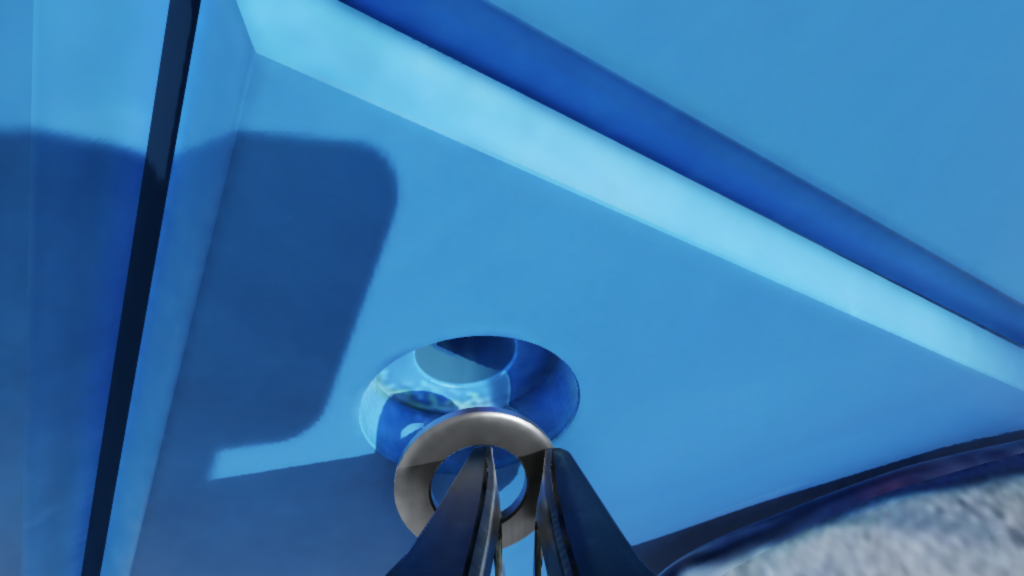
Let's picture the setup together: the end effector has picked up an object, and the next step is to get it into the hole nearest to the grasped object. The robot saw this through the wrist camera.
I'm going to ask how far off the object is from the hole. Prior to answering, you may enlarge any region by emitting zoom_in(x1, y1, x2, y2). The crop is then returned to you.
zoom_in(300, 116, 760, 576)
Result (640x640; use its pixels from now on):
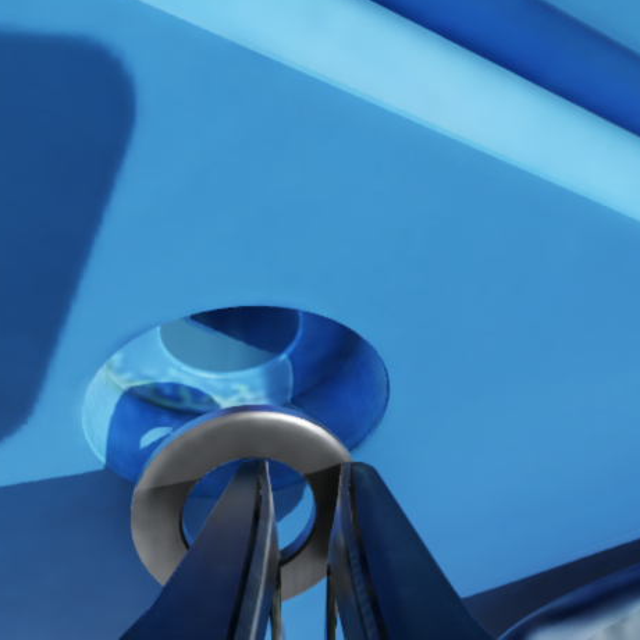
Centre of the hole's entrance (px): (241, 413)
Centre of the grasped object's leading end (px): (248, 504)
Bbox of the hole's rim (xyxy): [83, 306, 387, 497]
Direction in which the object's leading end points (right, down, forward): [-0.15, -0.29, 0.95]
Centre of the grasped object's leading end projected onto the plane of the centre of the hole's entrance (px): (242, 451)
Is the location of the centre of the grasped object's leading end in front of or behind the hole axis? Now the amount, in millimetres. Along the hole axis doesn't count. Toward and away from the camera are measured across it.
8.6 mm behind
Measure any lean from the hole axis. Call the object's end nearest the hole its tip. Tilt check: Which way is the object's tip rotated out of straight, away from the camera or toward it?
The tip is rotated 23° away from the camera.
